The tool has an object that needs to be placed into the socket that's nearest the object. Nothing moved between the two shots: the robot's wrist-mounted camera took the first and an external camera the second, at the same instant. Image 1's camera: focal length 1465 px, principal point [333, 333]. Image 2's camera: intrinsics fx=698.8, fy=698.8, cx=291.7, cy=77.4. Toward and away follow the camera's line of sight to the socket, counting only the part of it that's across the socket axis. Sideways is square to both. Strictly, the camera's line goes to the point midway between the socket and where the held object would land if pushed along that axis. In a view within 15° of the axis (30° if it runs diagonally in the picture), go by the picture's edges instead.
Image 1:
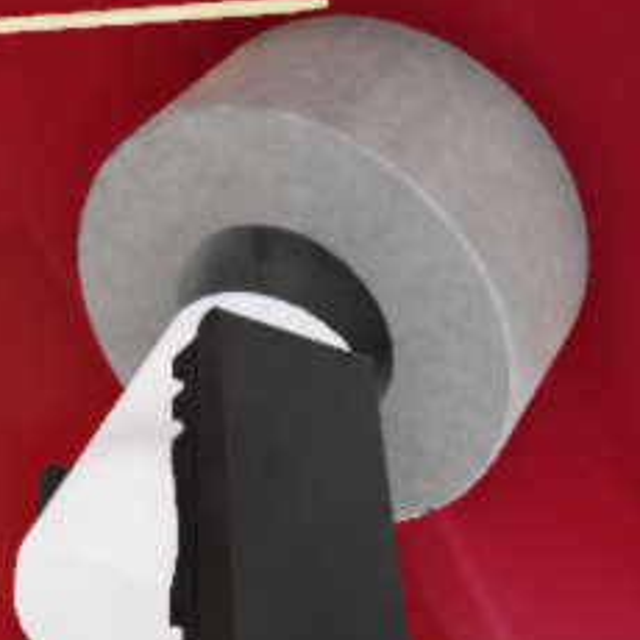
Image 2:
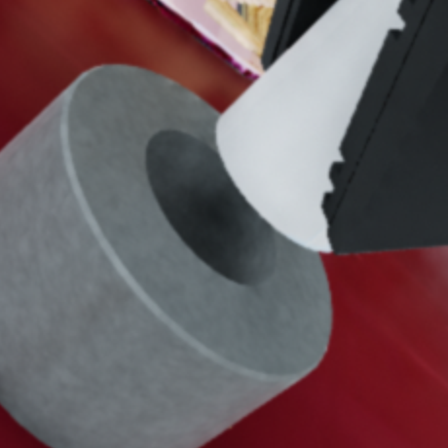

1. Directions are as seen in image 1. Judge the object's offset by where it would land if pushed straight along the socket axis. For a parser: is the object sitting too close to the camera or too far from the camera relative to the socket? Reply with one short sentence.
It is too close to the camera.
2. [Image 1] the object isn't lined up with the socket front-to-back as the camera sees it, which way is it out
forward, toward the camera
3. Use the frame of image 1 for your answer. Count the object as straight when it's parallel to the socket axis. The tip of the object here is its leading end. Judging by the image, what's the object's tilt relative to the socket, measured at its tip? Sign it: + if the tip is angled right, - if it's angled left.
-6°
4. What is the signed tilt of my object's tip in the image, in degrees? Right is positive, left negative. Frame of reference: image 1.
-6°
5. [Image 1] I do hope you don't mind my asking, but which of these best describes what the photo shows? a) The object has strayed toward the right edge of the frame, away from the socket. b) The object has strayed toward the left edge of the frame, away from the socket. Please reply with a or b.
a
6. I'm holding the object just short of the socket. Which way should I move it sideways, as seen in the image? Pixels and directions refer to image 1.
Left.
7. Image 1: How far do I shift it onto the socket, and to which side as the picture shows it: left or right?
2.5 mm to the left
